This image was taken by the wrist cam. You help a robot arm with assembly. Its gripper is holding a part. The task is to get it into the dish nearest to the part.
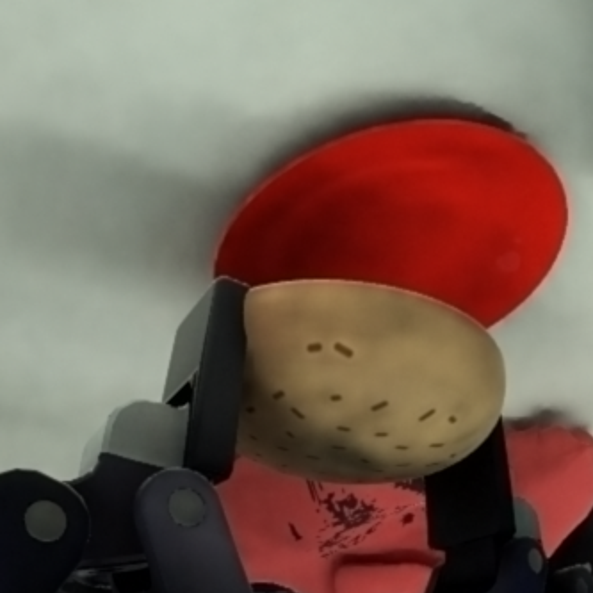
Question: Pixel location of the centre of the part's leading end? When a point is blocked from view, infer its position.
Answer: [345, 361]
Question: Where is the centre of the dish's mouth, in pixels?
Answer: [399, 277]
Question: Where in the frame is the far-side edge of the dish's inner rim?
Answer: [411, 353]
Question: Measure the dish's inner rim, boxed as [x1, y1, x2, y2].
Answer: [241, 152, 545, 360]
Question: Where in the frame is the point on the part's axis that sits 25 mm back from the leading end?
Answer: [334, 472]
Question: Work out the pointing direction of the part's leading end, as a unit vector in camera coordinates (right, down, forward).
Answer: [0.15, -0.80, 0.58]
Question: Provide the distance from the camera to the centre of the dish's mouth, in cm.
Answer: 15.1 cm
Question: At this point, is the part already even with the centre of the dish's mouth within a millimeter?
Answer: no
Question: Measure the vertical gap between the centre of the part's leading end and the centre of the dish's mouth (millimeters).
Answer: 30.6 mm
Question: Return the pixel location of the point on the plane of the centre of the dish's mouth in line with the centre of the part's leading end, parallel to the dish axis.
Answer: [326, 257]
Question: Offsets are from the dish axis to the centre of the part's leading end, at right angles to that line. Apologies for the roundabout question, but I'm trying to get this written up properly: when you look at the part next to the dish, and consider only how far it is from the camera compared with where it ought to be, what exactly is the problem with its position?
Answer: It's too close to the camera
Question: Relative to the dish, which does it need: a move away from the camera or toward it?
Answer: away
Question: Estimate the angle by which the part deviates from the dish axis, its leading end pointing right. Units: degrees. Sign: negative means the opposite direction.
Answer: +14
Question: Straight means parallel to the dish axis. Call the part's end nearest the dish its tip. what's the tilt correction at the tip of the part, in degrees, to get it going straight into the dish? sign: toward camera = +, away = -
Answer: -2°
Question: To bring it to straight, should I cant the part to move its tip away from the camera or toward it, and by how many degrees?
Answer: Tip away from the camera, 2°
